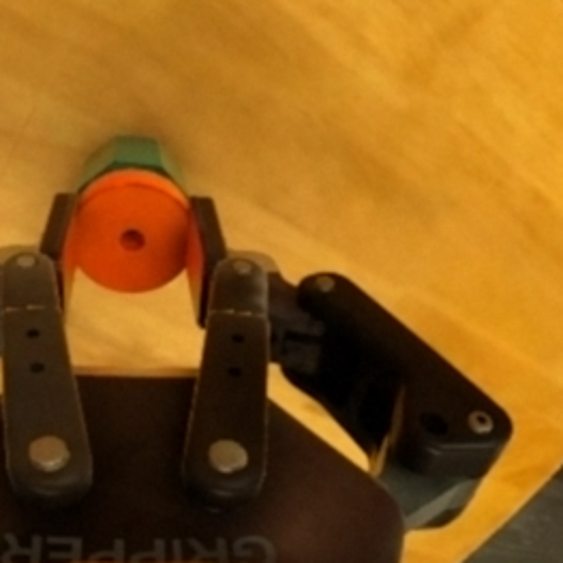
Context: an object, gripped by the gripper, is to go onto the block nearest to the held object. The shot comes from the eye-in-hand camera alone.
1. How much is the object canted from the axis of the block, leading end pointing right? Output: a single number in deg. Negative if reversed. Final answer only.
1

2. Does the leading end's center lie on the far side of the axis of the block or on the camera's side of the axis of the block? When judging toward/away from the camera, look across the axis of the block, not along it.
camera's side

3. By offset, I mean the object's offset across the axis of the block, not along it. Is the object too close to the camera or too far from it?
Too close
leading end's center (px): (132, 225)
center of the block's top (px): (132, 218)
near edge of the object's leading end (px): (131, 169)
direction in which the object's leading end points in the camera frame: [-0.04, -0.47, 0.88]
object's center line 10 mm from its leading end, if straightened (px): (132, 239)
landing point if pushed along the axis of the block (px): (132, 210)
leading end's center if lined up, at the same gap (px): (132, 233)
